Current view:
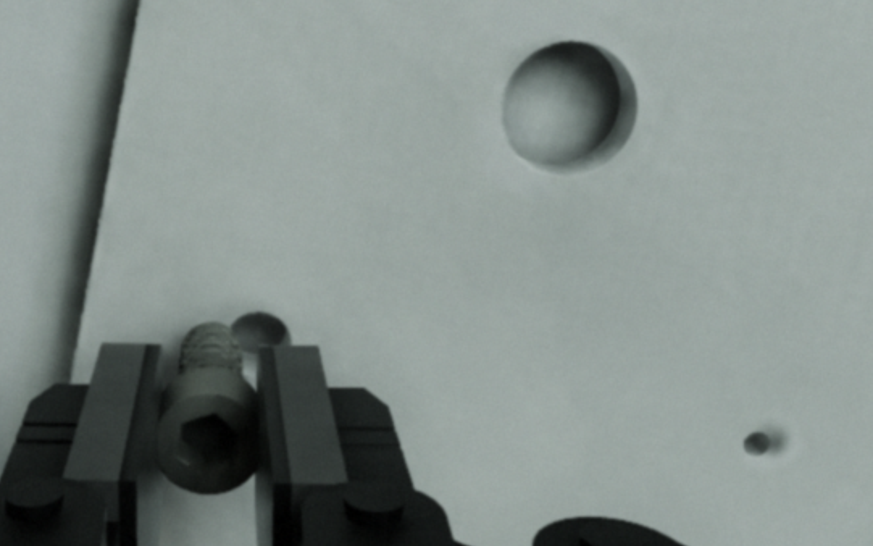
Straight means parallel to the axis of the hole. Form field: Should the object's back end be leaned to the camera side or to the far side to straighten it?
The back end should be leaned 3° to the camera side.

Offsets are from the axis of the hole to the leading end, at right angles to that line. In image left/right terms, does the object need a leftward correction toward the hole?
No

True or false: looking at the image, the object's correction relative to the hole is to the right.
True
